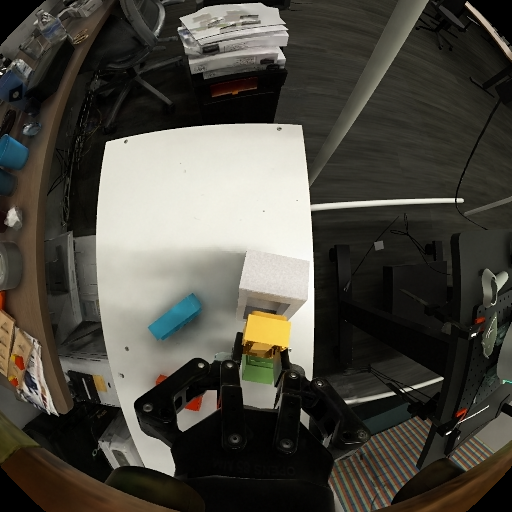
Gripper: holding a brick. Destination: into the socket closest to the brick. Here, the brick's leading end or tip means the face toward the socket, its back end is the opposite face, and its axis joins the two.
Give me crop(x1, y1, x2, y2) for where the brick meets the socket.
crop(210, 260, 310, 360)
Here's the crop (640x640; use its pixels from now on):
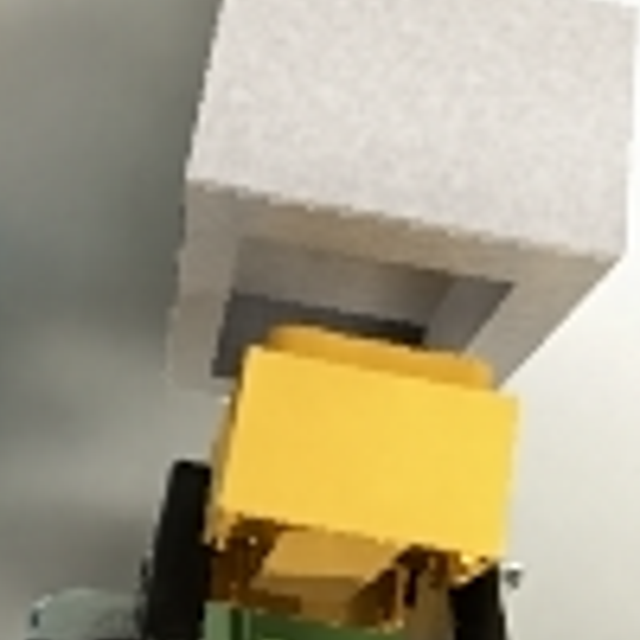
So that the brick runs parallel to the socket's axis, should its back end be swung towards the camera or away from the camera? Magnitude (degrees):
Away, 3°
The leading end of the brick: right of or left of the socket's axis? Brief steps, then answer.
Leading end at (344, 410), socket at (342, 337)
Gap along the axis ≈ 9.6 mm
Pushed straight in, it lands at (354, 343)
Its miss has a component of 13.4 px right
Scale that way ≈ 7.41 px/mm
Offset = 13.4 / 7.41 = 1.8 mm
Final answer: Right
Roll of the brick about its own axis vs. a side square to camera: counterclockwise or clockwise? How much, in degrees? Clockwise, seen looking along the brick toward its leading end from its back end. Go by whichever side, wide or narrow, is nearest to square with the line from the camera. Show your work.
Across its leading end, its midline runs from (246, 391) to (440, 428)
Square to the camera, that would run from (246, 395) to (442, 425)
So it's rolled about 7° clockwise
Final answer: Clockwise, 7°
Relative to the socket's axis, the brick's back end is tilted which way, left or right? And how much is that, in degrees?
0°
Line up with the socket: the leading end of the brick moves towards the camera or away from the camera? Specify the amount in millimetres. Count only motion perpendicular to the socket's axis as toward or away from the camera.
Unclear from this view: probably between 6.0 mm towards and 7.0 mm away. A closer look or another angle would help.
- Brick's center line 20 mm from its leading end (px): (321, 554)
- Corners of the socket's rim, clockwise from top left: (241, 234), (517, 283), (415, 411), (210, 375)
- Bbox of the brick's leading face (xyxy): [226, 318, 497, 478]
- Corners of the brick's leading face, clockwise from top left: (274, 318), (497, 361), (397, 478), (226, 446)
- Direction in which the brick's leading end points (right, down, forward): [0.16, -0.81, 0.56]
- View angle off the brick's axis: 72°
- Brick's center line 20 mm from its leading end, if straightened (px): (321, 555)
